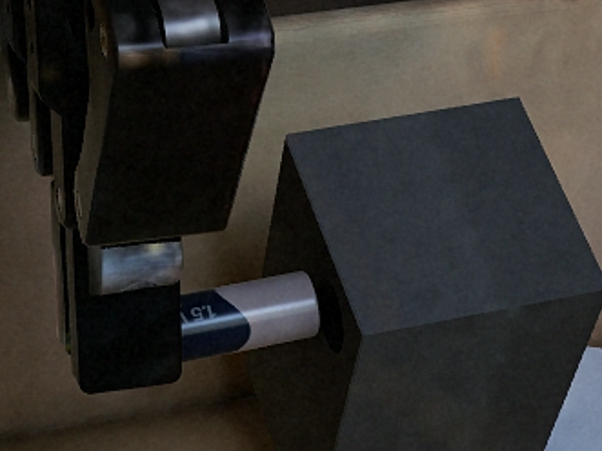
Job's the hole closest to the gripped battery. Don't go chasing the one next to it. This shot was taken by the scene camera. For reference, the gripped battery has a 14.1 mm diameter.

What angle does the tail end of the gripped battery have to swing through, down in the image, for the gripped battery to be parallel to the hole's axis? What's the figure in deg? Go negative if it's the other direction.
-0.8
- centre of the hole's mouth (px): (330, 315)
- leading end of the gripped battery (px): (314, 302)
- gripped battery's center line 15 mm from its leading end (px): (247, 315)
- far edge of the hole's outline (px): (319, 317)
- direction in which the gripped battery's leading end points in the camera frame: [0.95, -0.20, 0.25]
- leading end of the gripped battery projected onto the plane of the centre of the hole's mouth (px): (325, 300)
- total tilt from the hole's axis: 1.1°
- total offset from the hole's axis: 0.4 cm
